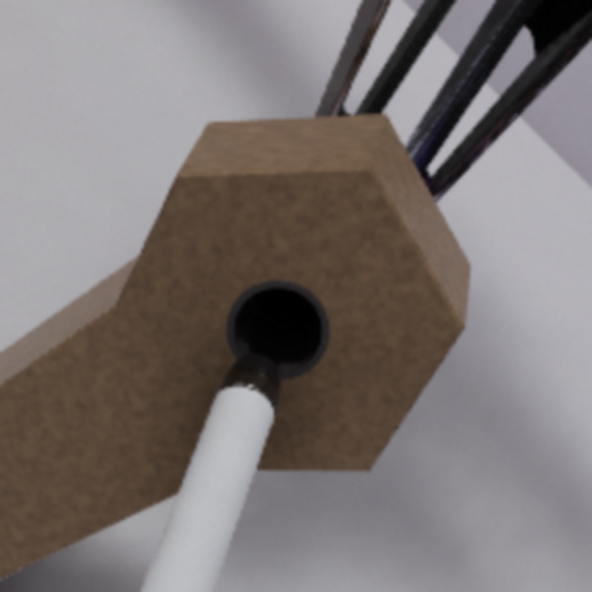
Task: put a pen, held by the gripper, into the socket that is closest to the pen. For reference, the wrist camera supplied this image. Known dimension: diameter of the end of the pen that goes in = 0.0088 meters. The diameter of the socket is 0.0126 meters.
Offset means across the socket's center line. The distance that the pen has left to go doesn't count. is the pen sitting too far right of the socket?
no
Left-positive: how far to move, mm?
-1 mm
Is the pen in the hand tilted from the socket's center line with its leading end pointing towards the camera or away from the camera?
towards
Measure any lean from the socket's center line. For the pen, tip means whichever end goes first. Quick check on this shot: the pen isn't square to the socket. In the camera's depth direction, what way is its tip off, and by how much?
Toward the camera, 21°
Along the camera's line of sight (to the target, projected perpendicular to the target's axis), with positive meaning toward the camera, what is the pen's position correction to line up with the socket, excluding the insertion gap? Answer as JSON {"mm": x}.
{"mm": 3}
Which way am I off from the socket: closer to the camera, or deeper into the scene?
Deeper into the scene.
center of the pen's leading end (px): [260, 363]
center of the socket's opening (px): [277, 331]
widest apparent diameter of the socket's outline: 89 px
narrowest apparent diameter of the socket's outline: 84 px
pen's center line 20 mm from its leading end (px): [222, 467]
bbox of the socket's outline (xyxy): [233, 288, 322, 372]
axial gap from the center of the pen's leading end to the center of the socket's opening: 5 mm
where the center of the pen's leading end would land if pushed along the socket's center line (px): [265, 349]
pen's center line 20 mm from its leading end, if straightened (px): [238, 427]
